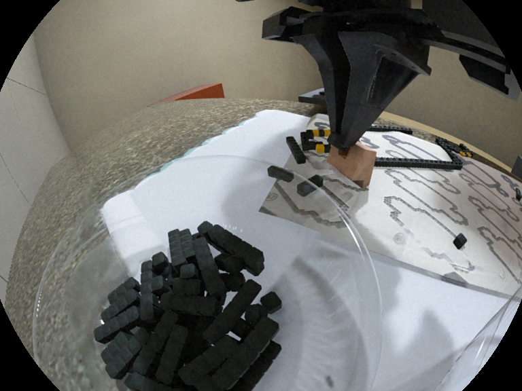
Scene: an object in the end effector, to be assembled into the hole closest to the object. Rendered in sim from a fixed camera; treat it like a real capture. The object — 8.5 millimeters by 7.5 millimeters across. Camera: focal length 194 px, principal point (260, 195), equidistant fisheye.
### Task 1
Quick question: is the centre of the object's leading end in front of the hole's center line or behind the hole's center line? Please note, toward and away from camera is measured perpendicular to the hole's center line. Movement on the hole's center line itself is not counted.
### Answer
In front
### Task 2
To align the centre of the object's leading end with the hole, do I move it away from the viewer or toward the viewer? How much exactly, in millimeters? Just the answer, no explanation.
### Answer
Away, 1.6 mm
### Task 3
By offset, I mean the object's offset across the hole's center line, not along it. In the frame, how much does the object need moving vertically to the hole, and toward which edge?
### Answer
3.8 mm, toward the bottom edge
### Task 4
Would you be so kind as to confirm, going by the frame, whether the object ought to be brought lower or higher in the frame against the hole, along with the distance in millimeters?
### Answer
Lower, 3.8 mm
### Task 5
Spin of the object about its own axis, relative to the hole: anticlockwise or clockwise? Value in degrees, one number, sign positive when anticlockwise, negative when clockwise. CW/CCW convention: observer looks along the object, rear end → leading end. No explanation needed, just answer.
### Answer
-3
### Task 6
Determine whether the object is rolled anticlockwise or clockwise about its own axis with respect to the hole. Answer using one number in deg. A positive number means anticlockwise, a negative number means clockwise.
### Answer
-3
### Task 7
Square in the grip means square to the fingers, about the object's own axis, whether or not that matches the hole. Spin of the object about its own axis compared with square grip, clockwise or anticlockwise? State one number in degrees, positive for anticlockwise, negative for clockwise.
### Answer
-1
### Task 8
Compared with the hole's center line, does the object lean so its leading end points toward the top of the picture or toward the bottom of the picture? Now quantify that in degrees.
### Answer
Down, 15 deg
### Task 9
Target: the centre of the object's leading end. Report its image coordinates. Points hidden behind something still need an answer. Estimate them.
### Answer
(344, 145)
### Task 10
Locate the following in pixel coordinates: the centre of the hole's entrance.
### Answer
(343, 150)
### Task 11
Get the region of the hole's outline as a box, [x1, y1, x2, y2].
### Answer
[338, 142, 350, 159]
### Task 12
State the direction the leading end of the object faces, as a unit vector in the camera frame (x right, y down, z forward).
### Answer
[0.82, 0.16, 0.55]
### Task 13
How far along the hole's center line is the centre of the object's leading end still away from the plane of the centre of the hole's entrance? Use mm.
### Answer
2.3 mm
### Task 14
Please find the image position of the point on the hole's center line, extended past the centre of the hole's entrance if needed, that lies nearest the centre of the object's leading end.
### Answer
(341, 150)
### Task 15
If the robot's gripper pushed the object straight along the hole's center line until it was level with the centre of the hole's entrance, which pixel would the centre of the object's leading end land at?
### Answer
(345, 145)
